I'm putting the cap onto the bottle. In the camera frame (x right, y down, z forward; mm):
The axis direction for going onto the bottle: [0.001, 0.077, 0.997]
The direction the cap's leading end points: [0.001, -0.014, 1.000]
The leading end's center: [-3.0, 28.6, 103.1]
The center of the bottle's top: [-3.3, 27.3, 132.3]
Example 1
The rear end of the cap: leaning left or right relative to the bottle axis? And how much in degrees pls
0°
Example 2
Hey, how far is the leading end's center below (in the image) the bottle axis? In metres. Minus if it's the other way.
+0.0036
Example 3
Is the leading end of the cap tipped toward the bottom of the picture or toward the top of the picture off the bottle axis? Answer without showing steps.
Up
